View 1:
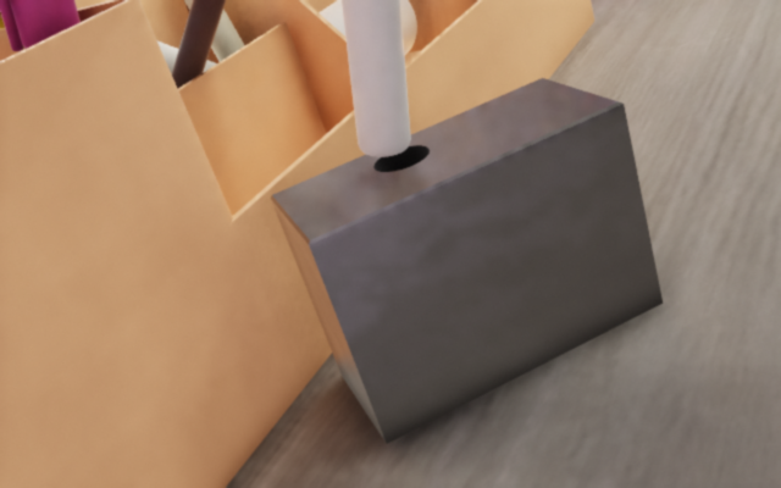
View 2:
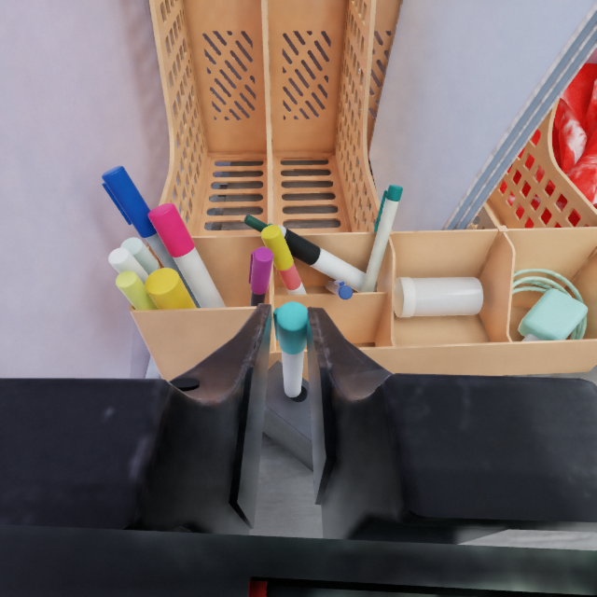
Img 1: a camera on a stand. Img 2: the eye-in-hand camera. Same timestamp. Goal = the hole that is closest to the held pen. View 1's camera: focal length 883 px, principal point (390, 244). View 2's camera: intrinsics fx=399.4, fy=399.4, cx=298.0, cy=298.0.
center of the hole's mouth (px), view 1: (401, 158)
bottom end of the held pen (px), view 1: (384, 147)
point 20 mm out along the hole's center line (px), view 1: (370, 60)
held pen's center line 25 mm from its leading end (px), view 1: (372, 18)
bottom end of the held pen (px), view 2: (292, 389)
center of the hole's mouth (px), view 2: (298, 393)
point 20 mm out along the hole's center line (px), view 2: (298, 376)
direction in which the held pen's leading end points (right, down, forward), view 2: [-0.01, 0.45, 0.89]
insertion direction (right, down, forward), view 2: [-0.01, 0.66, 0.75]
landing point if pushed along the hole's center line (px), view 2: (292, 393)
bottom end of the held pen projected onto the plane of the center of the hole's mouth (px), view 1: (391, 166)
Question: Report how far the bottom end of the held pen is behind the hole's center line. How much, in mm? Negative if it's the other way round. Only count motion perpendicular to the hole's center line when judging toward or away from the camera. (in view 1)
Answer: -2.5
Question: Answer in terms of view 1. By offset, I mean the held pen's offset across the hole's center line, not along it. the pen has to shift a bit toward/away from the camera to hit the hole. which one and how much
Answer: away, 2.5 mm
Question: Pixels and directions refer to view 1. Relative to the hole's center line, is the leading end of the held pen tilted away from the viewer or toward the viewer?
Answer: away
